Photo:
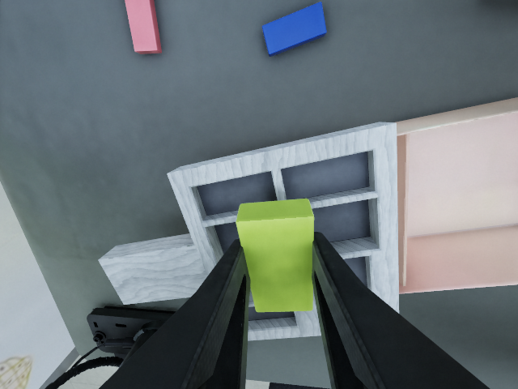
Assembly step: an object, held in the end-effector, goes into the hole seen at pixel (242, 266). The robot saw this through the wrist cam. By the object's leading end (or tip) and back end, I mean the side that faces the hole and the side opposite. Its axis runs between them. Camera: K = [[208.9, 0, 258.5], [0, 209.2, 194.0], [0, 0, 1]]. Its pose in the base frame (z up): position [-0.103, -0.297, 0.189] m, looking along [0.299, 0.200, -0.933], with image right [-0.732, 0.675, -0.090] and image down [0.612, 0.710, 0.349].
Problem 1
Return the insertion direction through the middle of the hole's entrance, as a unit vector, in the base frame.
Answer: [0.00, 0.00, -1.00]

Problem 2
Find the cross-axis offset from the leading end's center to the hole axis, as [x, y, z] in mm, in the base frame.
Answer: [34.0, 5.1, 0.0]

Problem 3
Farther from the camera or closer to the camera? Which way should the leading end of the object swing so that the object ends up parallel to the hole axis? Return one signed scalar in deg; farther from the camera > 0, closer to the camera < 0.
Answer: +10

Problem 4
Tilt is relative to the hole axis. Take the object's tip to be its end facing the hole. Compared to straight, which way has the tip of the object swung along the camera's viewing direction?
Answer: Toward the camera

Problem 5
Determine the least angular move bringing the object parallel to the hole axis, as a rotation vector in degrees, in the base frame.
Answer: [9, -5, 0]

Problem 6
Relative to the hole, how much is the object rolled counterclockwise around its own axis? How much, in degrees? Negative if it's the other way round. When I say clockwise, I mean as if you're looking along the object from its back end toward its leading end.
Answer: -7

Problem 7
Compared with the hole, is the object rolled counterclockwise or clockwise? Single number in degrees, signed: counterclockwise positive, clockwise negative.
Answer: -7

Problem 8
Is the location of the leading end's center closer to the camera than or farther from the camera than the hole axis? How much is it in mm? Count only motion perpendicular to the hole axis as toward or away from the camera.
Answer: 29.1 mm closer

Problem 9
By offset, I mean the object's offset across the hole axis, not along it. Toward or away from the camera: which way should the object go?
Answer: Away from the camera

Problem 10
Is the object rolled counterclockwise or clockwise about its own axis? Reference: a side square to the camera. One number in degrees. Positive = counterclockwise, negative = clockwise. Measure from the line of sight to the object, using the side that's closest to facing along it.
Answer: +2
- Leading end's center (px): (278, 250)
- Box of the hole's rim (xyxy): [203, 218, 277, 305]
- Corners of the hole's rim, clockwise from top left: (203, 227), (256, 218), (277, 300), (231, 305)
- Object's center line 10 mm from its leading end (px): (279, 267)
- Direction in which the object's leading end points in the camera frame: [0.05, -0.51, 0.86]
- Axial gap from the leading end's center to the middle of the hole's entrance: 19.9 mm
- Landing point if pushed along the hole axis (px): (278, 229)
